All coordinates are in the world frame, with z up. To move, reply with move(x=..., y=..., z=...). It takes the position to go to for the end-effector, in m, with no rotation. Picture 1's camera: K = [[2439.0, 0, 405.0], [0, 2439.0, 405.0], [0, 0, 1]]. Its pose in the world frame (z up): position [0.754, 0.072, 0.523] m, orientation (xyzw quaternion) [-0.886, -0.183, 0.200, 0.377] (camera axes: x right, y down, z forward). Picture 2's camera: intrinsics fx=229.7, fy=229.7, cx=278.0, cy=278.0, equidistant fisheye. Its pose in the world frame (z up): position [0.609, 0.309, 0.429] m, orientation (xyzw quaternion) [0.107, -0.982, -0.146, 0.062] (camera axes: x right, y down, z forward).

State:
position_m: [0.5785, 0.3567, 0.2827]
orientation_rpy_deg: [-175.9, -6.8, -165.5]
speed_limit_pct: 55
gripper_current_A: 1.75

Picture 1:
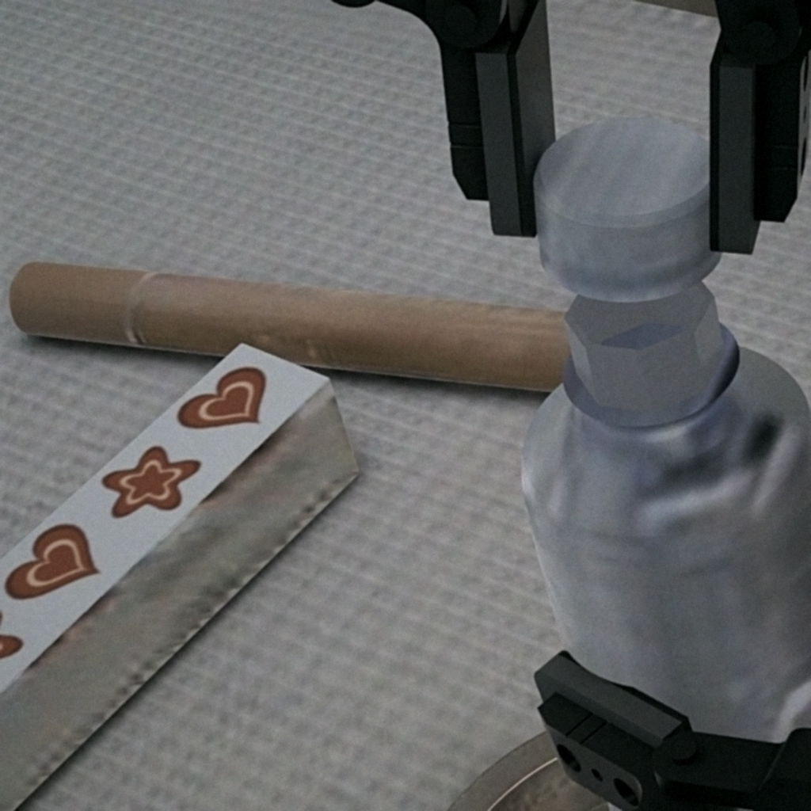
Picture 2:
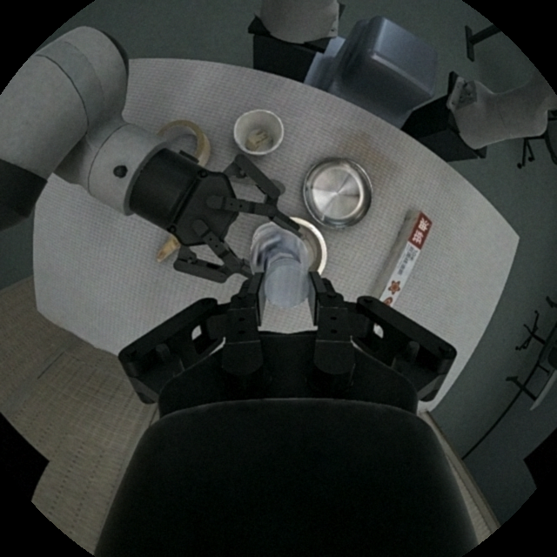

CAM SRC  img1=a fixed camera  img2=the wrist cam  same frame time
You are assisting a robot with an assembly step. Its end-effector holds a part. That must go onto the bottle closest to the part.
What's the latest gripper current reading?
1.75 A
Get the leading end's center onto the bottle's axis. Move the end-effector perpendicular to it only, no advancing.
move(x=0.5792, y=0.3542, z=0.2827)
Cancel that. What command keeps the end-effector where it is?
move(x=0.5785, y=0.3567, z=0.2827)
